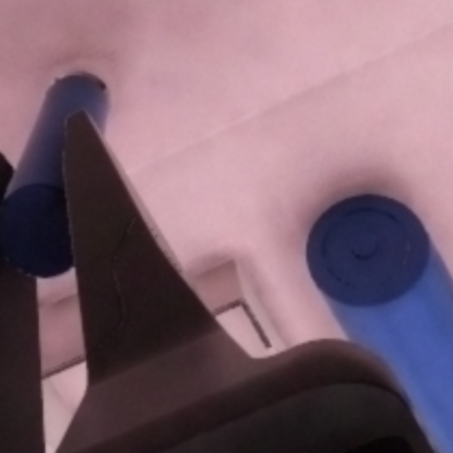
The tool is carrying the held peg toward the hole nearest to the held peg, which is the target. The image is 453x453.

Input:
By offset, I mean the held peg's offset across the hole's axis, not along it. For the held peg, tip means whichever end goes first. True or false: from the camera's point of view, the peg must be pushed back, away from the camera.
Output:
True

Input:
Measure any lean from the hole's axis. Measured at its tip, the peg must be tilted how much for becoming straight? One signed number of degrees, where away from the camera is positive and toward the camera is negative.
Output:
-10°

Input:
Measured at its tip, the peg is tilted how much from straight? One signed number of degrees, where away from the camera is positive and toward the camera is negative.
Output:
+10°
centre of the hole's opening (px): (77, 102)
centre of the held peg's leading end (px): (76, 107)
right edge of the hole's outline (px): (111, 104)
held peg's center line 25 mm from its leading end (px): (62, 157)
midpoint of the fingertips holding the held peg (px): (40, 153)
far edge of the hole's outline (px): (76, 132)
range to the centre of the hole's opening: 17.9 cm
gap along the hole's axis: 7.7 mm
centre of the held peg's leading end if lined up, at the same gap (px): (77, 120)
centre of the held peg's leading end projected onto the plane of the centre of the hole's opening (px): (77, 89)
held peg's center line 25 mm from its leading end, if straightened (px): (72, 179)
